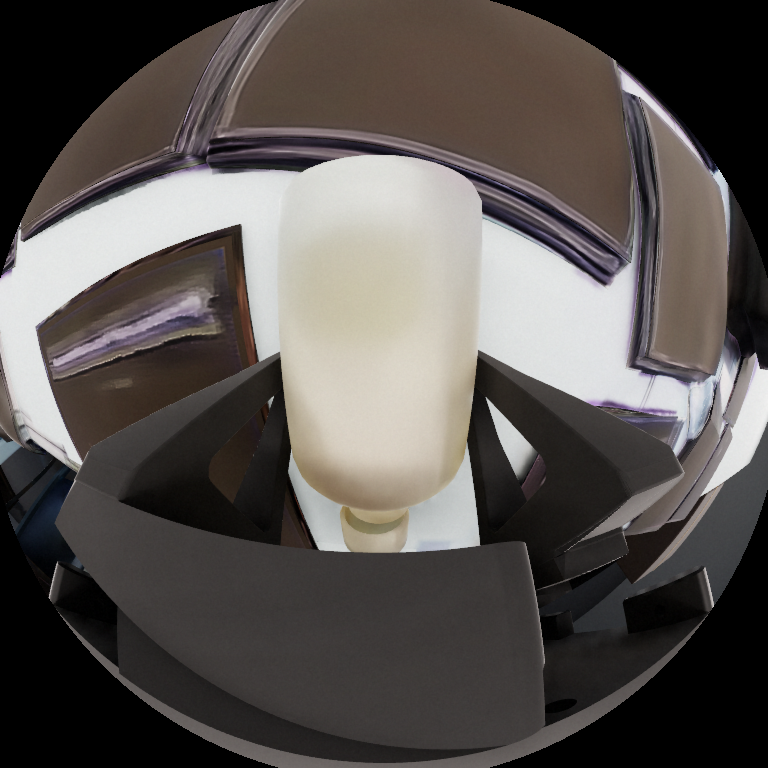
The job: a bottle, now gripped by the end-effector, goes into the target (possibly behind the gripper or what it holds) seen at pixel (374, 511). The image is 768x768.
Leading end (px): (378, 501)
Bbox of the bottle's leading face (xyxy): [348, 482, 408, 523]
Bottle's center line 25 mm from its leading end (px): (378, 454)
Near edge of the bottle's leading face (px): (379, 523)
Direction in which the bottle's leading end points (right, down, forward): [-0.01, 0.94, 0.34]
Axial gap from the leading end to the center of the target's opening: 6.0 mm
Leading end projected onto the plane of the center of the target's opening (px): (378, 510)
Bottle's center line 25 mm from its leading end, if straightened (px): (377, 454)
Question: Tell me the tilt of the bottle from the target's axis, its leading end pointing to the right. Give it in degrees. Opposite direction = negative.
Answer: -1
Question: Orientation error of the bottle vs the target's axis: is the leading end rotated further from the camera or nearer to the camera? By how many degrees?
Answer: 1 deg nearer
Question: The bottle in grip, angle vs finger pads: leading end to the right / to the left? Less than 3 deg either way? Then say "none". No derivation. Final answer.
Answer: none
